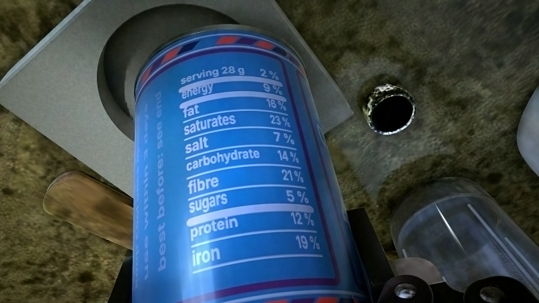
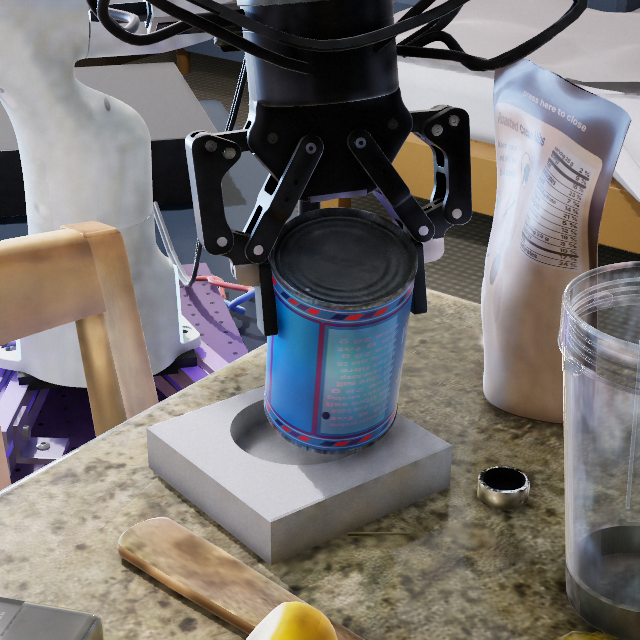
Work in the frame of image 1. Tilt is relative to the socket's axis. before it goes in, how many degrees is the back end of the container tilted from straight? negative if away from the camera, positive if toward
-19°
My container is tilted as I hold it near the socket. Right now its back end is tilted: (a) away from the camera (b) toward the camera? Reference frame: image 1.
a
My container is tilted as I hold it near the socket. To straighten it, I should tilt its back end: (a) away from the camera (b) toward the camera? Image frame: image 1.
b
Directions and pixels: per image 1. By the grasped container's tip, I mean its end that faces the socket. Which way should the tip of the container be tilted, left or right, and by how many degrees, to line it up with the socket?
Right, 4 degrees
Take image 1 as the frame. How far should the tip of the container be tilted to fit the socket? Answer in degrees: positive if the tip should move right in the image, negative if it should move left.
+4°
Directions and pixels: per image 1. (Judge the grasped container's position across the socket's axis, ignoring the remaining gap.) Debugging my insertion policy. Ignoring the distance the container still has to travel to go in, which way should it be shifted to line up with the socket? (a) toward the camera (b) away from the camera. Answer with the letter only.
b
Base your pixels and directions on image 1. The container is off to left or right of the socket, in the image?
Right
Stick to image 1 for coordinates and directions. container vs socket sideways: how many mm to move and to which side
16.1 mm, left
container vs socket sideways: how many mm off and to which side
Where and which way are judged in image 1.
16.1 mm, right
